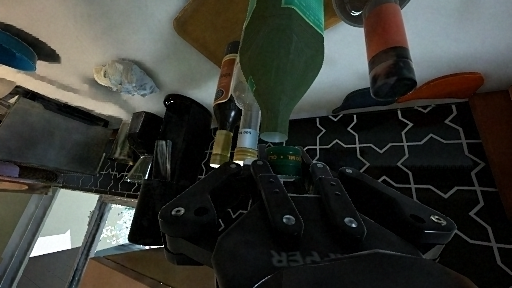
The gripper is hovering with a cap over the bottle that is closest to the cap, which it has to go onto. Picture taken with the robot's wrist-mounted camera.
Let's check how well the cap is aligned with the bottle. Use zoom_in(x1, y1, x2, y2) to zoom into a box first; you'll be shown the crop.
zoom_in(240, 120, 340, 220)
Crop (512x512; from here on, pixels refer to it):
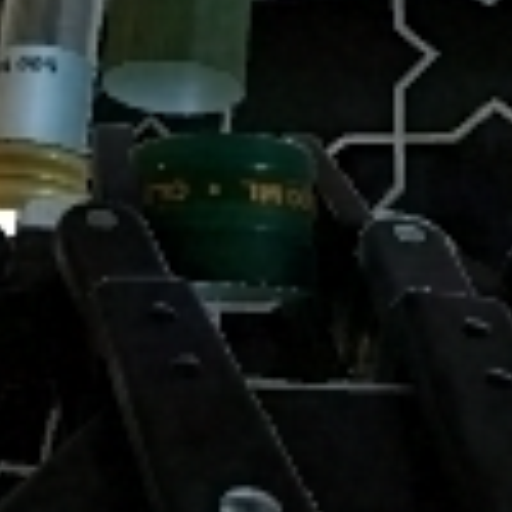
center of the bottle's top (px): (172, 89)
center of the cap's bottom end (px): (219, 153)
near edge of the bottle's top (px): (172, 59)
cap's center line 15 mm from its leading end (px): (218, 242)
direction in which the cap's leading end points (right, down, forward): [0.04, -0.96, 0.26]
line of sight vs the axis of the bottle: 68.1°
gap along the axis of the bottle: 12.0 mm
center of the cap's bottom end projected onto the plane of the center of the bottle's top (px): (223, 87)
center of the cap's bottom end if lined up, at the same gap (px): (166, 153)
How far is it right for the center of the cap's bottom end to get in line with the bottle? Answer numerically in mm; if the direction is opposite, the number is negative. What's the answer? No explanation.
-8.9
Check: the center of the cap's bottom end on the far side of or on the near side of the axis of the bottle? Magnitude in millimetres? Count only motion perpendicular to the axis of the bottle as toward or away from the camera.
Can't tell exactly from this view: probably between 8.0 mm to the near side and 3.0 mm to the far side. I'd look again from closer, or from another side.
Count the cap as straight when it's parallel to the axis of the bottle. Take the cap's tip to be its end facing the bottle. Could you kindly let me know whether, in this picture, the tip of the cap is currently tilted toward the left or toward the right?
The tip is tilted toward the left.
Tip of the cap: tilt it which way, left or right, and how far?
3.7° to the right
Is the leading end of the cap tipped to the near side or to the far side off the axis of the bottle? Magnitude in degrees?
4.3° to the near side
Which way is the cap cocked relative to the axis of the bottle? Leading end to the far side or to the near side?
near side
